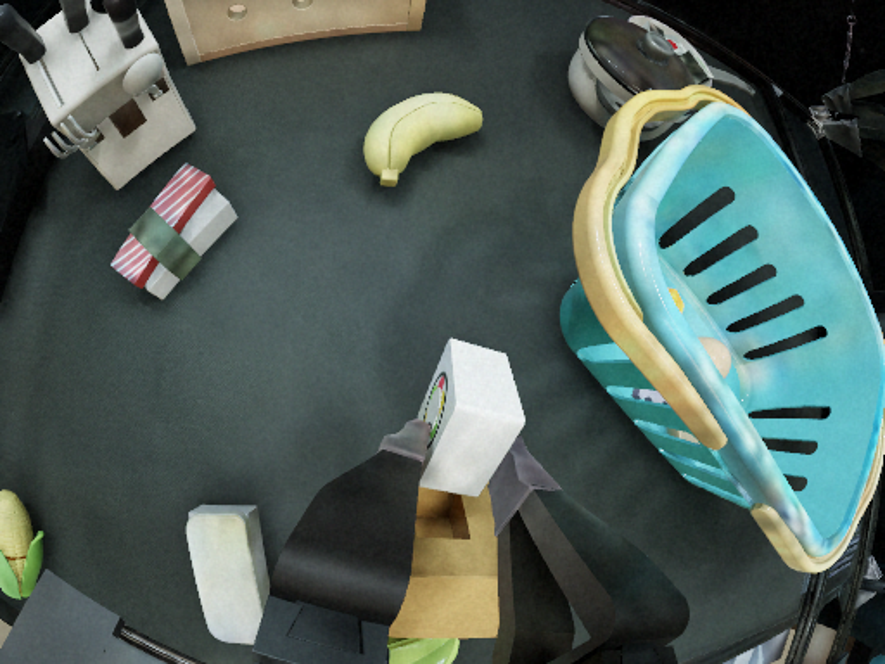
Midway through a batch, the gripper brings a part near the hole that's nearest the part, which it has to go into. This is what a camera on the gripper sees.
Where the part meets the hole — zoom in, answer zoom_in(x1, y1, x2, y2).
zoom_in(210, 300, 530, 620)
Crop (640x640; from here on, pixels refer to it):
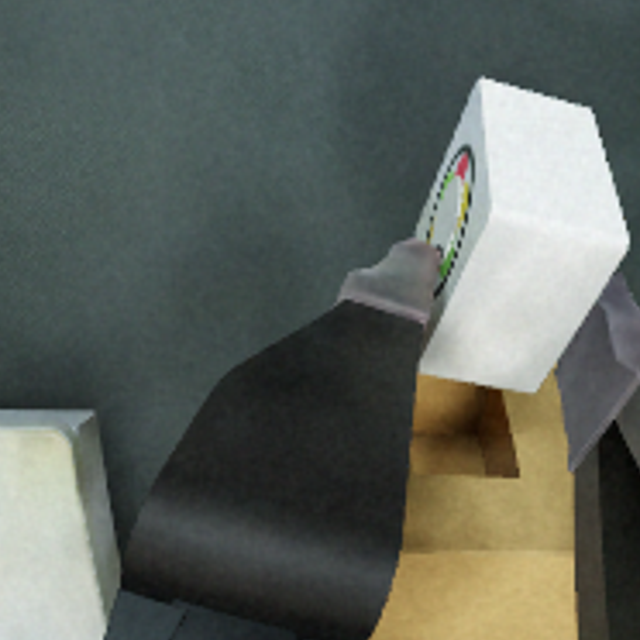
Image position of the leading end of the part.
(469, 308)
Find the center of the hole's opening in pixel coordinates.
(457, 416)
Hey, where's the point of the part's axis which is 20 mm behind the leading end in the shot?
(509, 231)
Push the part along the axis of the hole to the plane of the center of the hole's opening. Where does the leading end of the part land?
(437, 448)
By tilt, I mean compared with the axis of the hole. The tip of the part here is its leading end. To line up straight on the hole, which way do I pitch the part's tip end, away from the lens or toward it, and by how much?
Toward the lens, 12°
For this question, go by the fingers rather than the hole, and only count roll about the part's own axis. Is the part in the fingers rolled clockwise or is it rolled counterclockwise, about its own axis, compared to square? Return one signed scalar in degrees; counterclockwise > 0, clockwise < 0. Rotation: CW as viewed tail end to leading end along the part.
+5
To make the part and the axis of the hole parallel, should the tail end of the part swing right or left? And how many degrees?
11 degrees left
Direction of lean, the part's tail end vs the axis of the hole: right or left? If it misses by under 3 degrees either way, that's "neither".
right
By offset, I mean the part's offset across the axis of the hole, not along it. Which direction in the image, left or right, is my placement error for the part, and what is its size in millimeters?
Left, 2.6 mm
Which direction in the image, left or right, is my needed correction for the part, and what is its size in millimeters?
Right, 2.6 mm
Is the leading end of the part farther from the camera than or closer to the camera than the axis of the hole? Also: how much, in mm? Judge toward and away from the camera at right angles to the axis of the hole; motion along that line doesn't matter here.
12.2 mm closer
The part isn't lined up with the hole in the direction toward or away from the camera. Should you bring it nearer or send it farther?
Farther
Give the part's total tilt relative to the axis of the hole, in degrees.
16
